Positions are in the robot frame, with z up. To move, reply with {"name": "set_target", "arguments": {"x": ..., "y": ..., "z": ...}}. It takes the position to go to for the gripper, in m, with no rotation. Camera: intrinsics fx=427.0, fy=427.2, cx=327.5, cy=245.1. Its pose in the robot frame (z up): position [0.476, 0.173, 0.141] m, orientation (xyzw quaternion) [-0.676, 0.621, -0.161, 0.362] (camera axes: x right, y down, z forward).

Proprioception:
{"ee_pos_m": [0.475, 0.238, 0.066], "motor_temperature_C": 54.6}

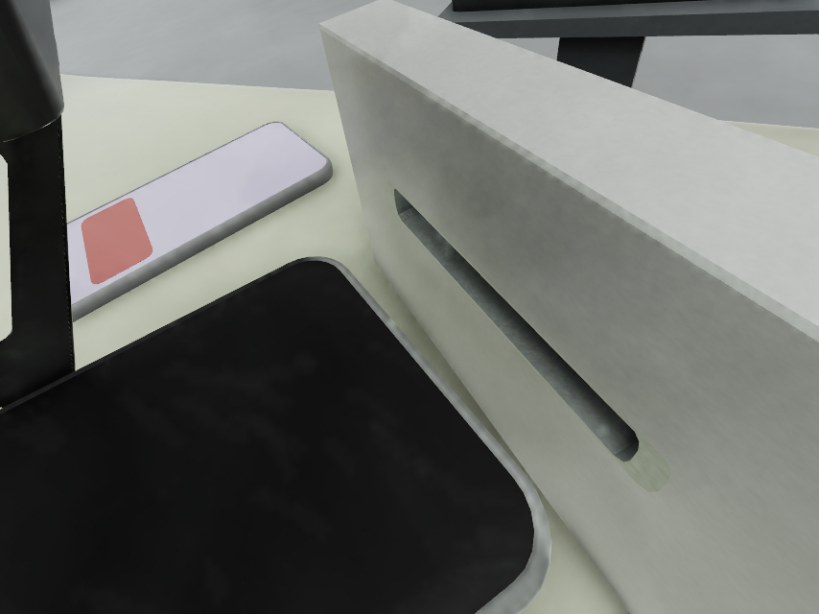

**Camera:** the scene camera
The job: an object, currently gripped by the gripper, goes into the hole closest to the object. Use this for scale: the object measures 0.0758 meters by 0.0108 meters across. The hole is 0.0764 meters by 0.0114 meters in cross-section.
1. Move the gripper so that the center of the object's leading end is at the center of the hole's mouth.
{"name": "set_target", "arguments": {"x": 0.492, "y": 0.226, "z": 0.066}}

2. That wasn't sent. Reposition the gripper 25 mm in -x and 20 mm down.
{"name": "set_target", "arguments": {"x": 0.450, "y": 0.238, "z": 0.046}}
